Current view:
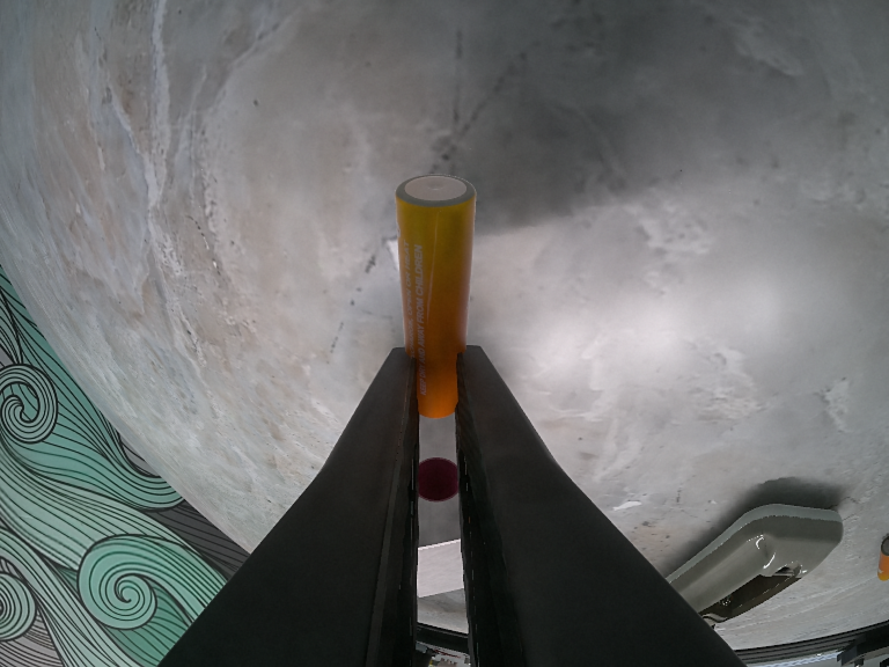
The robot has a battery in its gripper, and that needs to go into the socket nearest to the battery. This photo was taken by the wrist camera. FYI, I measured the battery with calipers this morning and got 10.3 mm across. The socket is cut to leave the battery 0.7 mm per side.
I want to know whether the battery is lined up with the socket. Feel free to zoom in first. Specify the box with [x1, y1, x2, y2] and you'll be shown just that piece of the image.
[210, 200, 570, 560]
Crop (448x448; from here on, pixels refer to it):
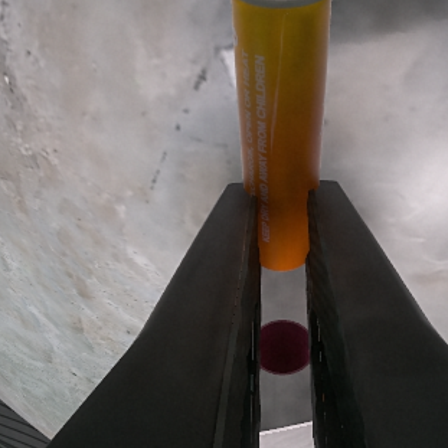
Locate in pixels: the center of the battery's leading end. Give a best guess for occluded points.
[281, 250]
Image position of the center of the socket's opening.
[282, 346]
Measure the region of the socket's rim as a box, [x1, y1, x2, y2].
[252, 321, 312, 373]
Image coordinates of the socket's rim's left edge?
[252, 347]
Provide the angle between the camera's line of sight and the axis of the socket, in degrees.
30
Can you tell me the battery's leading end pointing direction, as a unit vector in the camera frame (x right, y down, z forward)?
[-0.01, 0.72, 0.69]
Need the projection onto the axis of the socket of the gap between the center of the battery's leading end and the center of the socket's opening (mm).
26.0
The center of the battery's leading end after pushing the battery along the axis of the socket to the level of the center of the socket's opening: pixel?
[283, 336]
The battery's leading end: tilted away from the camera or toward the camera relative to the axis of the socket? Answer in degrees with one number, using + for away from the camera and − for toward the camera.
4
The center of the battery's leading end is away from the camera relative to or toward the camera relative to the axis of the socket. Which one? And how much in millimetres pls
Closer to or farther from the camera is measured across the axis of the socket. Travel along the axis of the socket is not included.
2.3 mm away
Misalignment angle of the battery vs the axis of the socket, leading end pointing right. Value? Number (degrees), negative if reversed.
0
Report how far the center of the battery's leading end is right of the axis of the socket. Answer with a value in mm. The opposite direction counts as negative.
0.1
